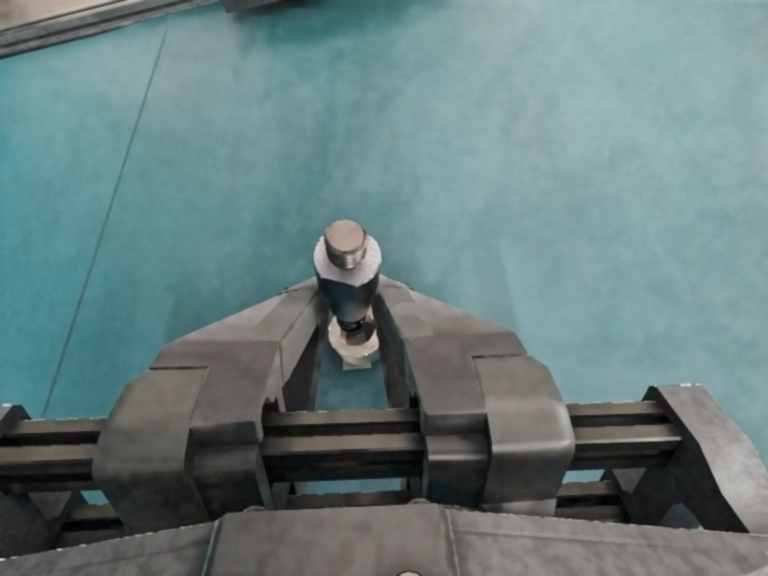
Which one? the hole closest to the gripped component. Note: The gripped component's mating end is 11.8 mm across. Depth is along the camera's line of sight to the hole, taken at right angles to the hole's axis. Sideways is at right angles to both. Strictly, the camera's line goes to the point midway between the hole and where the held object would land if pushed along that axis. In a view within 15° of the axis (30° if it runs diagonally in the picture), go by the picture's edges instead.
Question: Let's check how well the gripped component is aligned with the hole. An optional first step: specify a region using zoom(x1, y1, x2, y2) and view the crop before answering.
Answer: zoom(290, 250, 410, 370)
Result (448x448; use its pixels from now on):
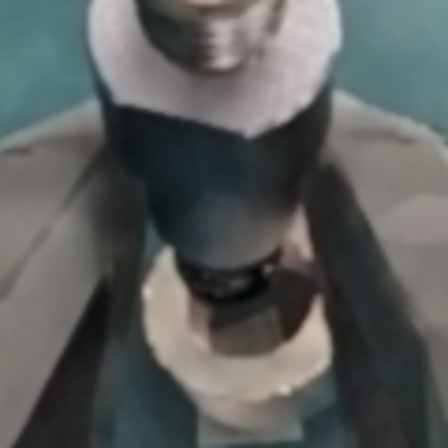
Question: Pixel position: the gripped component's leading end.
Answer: (229, 263)
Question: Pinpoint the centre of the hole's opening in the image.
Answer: (250, 294)
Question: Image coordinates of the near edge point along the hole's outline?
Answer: (282, 347)
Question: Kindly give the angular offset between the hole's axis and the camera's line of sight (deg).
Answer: 27 deg
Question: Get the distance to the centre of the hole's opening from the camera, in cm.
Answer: 18.5 cm
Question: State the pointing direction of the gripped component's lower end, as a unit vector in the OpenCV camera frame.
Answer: [-0.05, 0.41, 0.91]
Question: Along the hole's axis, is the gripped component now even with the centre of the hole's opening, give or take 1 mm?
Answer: no
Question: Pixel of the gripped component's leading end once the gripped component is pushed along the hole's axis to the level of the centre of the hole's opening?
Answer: (247, 293)
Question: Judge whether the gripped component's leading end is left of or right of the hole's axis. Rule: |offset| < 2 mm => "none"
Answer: none
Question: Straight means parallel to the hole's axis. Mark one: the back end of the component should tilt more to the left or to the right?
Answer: left
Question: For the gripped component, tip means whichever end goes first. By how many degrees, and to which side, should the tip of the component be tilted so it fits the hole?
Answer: 9° to the right
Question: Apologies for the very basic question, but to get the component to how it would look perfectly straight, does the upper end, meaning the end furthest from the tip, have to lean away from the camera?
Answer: Yes
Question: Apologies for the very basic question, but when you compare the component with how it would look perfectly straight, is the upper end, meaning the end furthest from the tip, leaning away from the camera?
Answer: No
